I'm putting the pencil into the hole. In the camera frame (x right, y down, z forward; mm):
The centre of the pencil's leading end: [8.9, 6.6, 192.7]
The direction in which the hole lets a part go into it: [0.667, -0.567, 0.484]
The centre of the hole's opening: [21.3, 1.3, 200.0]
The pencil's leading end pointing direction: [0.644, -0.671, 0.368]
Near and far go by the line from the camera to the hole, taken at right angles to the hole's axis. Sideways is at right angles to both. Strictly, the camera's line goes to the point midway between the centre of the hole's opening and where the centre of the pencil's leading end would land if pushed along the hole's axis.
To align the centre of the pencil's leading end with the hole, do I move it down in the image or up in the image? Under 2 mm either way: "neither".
Down

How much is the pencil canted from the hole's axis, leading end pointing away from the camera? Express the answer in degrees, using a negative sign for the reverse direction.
-8

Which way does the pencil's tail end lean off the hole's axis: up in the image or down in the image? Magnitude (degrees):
Down, 5 degrees
